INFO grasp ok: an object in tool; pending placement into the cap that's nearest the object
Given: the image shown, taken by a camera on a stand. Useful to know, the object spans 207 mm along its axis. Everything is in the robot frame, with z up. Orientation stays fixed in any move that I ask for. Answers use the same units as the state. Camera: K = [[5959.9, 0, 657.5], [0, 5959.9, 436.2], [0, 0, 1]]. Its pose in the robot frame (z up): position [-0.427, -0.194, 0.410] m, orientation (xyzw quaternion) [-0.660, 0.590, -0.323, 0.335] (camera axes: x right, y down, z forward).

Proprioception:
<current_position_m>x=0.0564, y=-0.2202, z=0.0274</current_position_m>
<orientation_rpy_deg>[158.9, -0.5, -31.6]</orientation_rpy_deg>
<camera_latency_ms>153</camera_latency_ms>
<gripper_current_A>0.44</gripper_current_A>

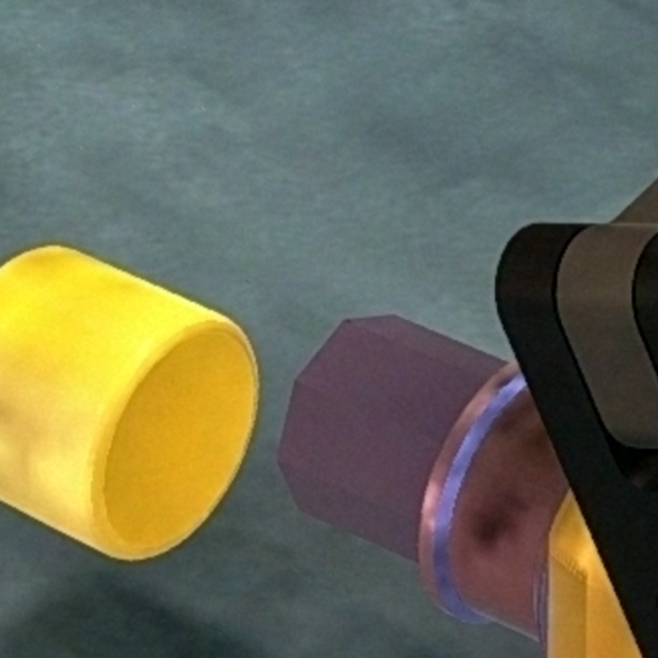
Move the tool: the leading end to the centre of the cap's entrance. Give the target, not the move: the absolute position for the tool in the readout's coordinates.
x=0.0502, y=-0.2025, z=0.0259
